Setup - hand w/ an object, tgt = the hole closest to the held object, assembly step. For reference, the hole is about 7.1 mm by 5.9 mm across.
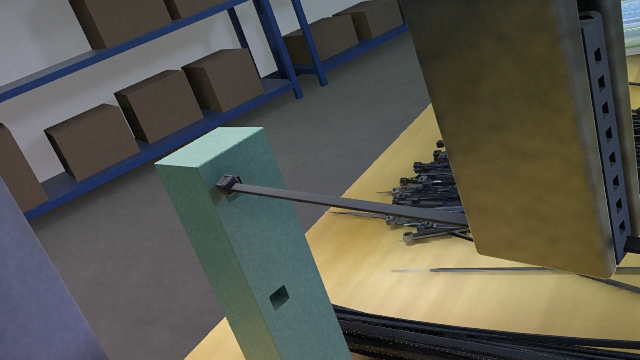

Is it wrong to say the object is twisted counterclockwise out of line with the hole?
No
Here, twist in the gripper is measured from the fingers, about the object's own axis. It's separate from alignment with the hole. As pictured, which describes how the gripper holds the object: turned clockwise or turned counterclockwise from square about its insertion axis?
It's held turned counterclockwise from square.
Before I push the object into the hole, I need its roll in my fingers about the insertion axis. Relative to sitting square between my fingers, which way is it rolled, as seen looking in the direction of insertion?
Counterclockwise
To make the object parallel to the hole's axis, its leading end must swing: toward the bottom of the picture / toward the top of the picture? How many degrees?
1 degree down
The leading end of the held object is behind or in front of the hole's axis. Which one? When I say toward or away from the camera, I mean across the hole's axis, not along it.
in front
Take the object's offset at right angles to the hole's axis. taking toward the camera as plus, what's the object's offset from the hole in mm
+4.5 mm
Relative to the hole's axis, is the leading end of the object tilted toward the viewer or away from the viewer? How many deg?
1 degree away
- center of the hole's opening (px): (233, 189)
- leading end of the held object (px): (222, 184)
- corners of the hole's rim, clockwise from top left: (221, 186), (238, 175), (245, 192), (228, 203)
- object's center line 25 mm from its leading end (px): (274, 191)
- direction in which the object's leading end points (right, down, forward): [-0.67, -0.07, 0.74]
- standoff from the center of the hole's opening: 0.5 mm
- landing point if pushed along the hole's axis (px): (221, 184)
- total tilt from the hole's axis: 1 degree
